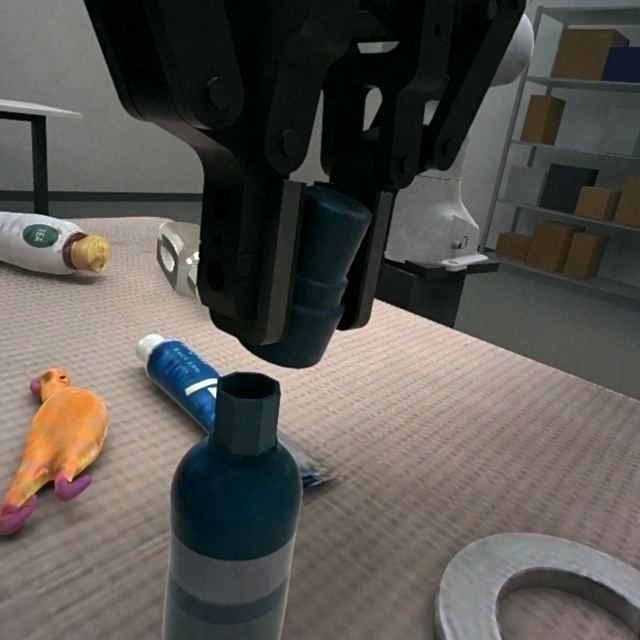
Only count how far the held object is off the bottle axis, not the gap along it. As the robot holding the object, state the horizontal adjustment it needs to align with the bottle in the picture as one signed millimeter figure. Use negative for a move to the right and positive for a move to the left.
+7 mm
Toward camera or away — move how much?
3 mm away from the camera.
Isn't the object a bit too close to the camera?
Yes
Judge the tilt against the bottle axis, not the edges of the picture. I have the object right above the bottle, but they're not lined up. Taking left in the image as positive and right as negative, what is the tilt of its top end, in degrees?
-12.1°
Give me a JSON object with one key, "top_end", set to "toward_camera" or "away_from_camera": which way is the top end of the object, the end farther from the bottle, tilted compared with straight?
{"top_end": "toward_camera"}
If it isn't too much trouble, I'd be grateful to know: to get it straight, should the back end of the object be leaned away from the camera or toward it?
Away
